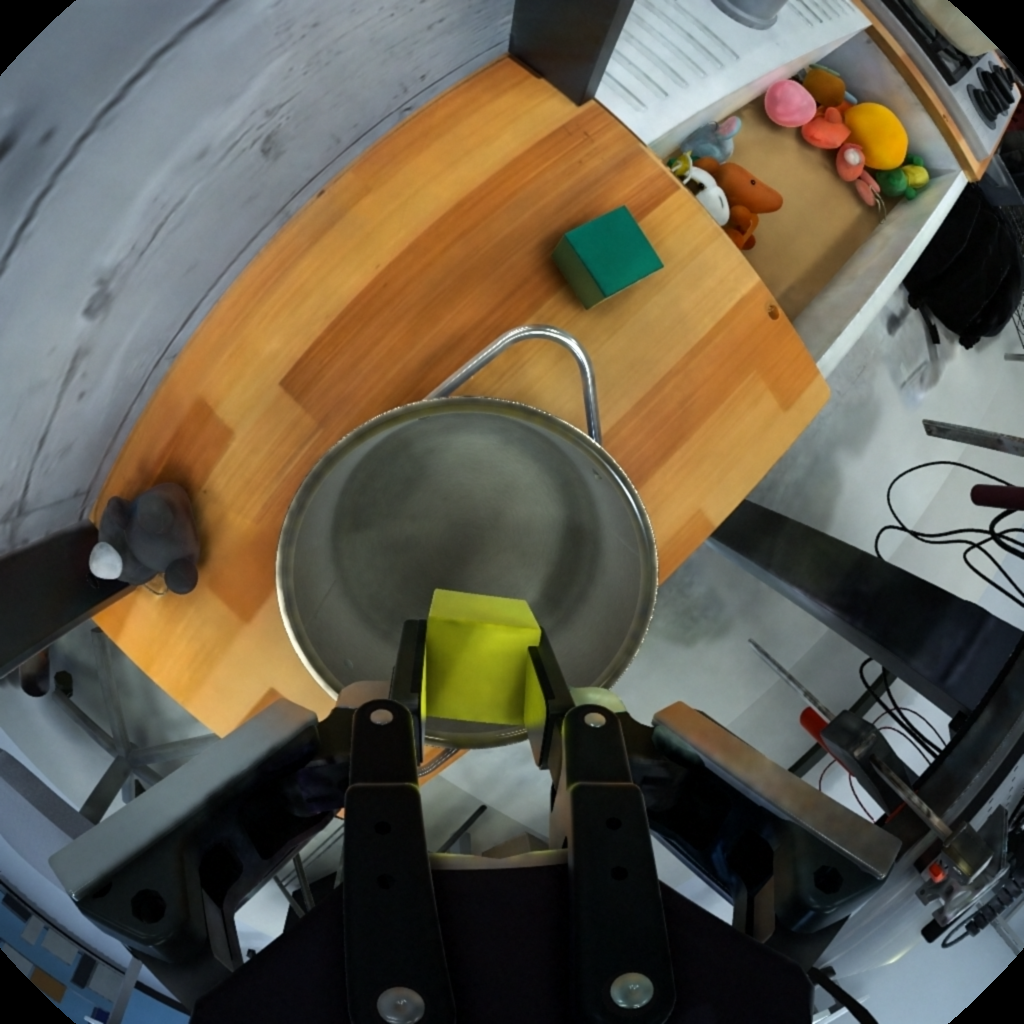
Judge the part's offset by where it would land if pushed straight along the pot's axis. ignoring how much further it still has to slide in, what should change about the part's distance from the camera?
make it closer

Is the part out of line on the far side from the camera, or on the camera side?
On the far side from the camera, 9.8 mm.

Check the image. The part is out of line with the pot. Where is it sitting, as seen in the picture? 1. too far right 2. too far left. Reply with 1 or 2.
1

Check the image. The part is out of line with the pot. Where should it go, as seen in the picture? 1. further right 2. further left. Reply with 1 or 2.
2

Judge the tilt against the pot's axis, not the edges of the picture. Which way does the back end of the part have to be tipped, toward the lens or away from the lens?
Away from the lens

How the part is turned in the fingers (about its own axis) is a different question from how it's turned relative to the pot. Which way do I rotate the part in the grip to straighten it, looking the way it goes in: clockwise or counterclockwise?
counterclockwise

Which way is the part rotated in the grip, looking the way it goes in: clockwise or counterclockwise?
clockwise

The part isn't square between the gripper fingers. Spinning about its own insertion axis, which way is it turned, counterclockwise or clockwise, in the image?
clockwise
